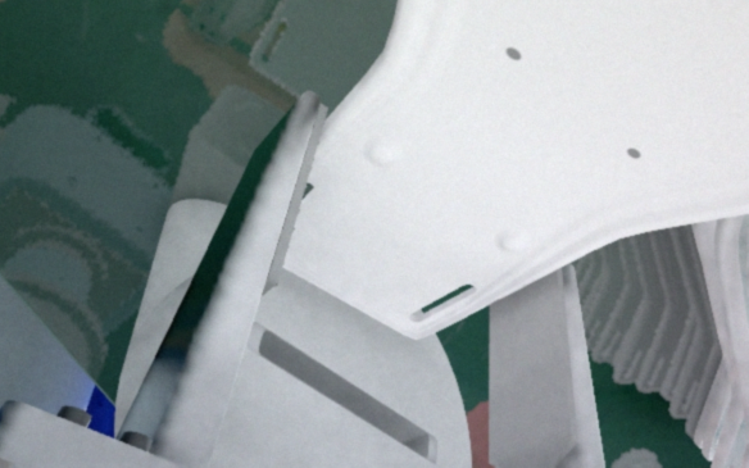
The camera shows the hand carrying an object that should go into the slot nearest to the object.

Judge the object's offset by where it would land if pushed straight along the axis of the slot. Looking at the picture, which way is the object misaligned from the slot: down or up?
Up
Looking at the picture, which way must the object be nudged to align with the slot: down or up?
Down
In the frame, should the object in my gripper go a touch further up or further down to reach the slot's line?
down
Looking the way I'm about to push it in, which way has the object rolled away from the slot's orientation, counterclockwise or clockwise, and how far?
Counterclockwise, 2°.
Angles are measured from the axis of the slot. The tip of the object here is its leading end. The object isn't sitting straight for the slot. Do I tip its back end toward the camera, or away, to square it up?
Away
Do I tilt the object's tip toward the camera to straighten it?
Yes.
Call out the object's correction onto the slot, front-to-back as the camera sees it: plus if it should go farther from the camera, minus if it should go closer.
+5 mm
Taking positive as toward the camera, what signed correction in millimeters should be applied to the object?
-5 mm
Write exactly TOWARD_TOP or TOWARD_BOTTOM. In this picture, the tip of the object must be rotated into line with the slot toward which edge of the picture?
TOWARD_TOP
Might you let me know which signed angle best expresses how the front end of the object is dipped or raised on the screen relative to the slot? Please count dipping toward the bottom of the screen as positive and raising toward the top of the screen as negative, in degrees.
+4°
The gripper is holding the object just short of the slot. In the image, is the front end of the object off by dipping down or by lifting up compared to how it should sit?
down
